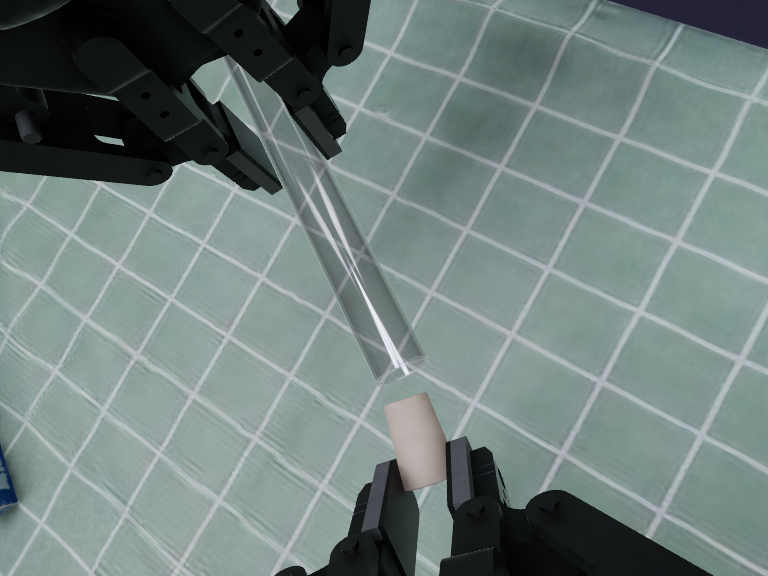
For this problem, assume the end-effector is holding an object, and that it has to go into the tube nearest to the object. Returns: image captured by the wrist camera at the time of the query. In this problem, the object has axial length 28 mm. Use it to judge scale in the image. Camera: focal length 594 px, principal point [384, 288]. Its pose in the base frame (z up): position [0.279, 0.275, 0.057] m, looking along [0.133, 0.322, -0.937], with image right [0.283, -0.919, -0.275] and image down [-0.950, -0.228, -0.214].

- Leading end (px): [404, 399]
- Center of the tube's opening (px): [403, 373]
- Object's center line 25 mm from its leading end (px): [429, 473]
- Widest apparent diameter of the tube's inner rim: 51 px
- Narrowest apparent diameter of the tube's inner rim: 10 px
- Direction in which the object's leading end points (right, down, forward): [-0.31, -0.93, 0.21]
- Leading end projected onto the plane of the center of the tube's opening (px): [395, 379]
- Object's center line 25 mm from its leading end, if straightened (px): [439, 469]
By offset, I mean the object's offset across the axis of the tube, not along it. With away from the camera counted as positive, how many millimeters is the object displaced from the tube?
4.1 mm
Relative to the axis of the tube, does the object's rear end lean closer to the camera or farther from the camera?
Farther
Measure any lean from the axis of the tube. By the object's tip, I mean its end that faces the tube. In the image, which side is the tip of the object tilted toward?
Right
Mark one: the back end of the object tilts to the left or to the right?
left
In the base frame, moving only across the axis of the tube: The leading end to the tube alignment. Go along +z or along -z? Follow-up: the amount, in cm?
+z, 0.33 cm
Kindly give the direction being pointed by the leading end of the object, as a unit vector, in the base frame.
[0.82, 0.57, 0.08]
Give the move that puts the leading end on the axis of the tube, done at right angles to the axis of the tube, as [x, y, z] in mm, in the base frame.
[2.9, -2.9, 3.3]
